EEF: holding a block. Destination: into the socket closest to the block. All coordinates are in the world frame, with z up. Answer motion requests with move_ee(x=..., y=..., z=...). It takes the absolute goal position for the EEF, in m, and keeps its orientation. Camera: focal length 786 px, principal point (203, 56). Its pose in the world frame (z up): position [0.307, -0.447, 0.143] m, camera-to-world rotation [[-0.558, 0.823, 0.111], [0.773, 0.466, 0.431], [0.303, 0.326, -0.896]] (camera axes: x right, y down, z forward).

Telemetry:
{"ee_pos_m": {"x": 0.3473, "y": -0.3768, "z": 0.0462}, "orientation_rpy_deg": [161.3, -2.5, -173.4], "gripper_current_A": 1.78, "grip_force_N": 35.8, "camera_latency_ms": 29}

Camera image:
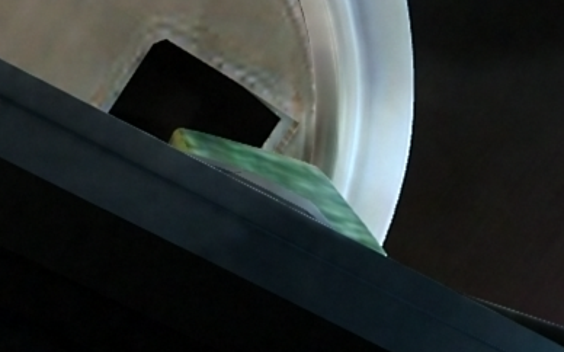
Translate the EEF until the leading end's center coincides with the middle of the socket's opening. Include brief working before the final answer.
Now at {"x": 0.3473, "y": -0.3768, "z": 0.0462}
Move by {"x": -0.0033, "y": -0.0079, "z": -0.0085}
x: 0.3473 - 0.0033 = 0.3440
y: -0.3768 - 0.0079 = -0.3847
z: 0.0462 - 0.0085 = 0.0377
Answer: move_ee(x=0.3440, y=-0.3847, z=0.0377)
